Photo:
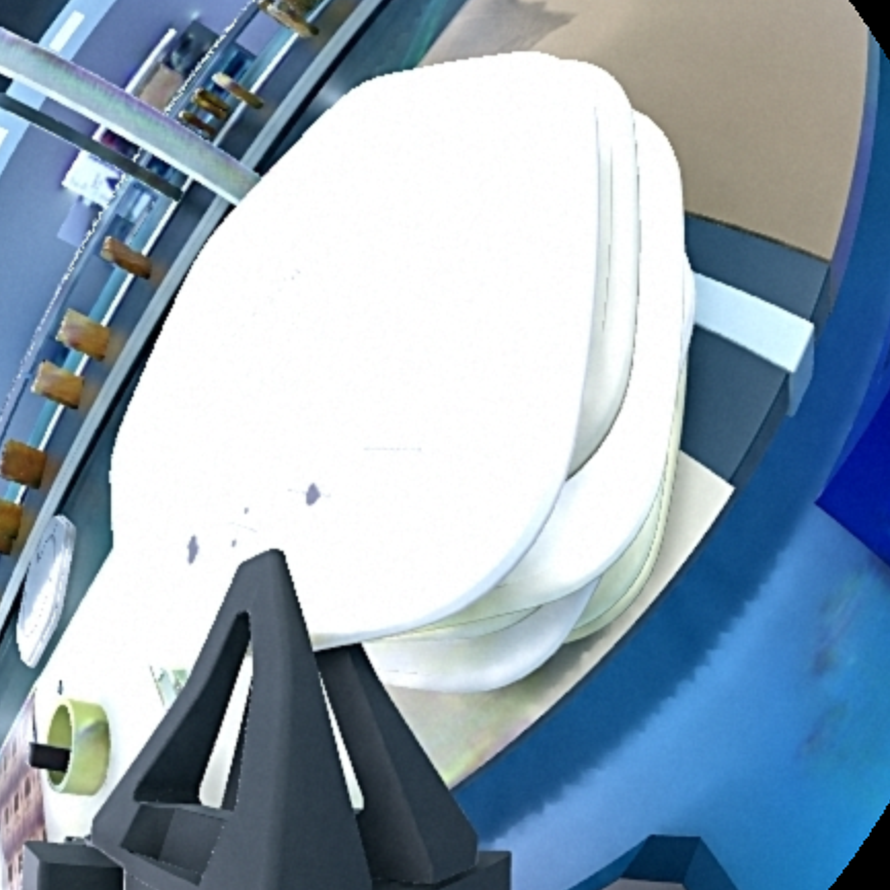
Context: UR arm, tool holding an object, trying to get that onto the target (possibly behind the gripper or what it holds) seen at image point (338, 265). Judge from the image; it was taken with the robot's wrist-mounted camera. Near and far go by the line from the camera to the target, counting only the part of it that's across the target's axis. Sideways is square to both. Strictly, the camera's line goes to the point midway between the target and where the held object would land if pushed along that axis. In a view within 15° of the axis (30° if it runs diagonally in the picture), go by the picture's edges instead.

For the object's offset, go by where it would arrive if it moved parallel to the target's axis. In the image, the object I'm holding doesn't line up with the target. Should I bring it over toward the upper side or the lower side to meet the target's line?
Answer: upper
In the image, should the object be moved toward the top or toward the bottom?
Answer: Top
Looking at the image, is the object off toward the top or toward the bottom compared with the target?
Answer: It's off toward the bottom of the image.
